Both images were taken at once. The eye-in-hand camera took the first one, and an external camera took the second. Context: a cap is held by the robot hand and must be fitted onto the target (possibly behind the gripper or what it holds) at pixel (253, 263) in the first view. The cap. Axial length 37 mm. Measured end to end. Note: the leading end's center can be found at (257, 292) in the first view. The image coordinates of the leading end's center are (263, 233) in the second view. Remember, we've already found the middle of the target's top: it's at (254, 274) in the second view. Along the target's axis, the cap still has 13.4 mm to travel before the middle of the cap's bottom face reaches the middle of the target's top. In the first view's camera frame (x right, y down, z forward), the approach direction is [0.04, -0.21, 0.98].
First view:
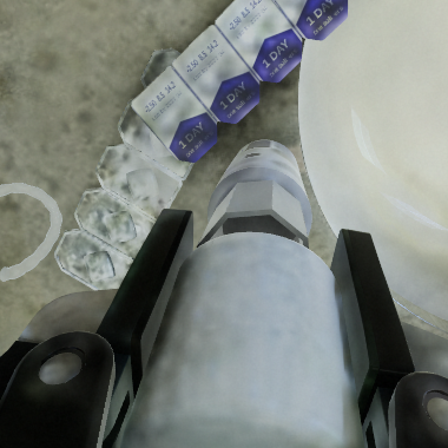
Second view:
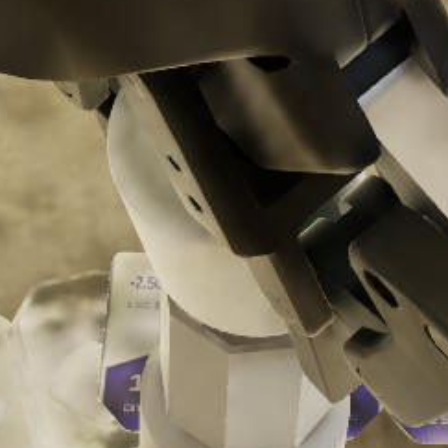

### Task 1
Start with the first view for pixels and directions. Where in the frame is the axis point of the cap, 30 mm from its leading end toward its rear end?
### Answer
(241, 438)

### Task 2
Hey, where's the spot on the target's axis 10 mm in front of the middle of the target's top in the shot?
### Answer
(251, 283)

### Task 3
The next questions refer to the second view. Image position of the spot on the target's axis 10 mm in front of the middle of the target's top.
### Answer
(256, 237)

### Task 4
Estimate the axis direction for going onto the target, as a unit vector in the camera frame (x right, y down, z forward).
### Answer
[-0.02, 0.58, 0.81]

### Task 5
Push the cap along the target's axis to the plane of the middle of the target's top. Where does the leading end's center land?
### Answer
(259, 281)

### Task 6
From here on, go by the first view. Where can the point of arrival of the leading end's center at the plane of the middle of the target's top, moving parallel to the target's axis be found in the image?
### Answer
(260, 265)

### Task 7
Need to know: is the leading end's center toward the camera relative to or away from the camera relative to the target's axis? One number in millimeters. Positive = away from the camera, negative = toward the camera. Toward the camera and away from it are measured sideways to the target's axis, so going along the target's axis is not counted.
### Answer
0.3

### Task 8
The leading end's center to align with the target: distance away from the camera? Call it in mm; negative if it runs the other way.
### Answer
-0.3

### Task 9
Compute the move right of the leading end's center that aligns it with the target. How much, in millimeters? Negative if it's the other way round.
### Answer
-1.6

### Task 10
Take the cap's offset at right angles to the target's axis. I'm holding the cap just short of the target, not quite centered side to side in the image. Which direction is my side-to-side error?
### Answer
Rightward.

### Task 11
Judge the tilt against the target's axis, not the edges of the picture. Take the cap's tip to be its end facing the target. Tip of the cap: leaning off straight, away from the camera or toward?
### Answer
Toward

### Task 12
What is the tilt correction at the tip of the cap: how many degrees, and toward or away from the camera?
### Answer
15° away from the camera

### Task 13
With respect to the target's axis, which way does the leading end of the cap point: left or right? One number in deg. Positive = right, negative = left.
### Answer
1

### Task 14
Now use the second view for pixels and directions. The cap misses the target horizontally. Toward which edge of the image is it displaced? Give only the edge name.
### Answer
right

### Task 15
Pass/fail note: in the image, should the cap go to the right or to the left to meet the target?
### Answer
To the left
